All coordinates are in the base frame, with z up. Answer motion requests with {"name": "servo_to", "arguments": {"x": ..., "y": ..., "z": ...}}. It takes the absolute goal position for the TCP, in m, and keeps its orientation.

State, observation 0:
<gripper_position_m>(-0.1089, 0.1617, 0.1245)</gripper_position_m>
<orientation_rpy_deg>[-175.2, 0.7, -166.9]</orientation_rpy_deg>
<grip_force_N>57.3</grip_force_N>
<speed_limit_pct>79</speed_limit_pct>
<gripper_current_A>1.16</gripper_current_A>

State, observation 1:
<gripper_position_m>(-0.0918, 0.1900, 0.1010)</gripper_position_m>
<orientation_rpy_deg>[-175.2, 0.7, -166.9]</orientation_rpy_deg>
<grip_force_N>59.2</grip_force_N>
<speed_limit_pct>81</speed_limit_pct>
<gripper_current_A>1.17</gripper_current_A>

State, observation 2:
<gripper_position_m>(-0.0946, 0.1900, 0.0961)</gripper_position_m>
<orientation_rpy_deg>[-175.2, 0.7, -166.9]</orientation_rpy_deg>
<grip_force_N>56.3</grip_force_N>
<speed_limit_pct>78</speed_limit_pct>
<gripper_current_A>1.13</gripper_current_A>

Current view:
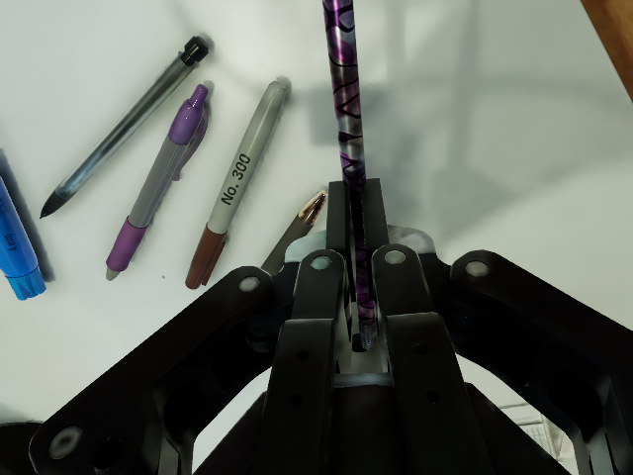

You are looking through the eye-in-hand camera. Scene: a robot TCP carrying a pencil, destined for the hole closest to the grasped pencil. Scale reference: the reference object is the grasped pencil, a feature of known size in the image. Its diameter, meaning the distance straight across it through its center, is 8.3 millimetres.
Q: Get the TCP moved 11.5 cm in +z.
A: {"name": "servo_to", "arguments": {"x": -0.0946, "y": 0.1900, "z": 0.2111}}
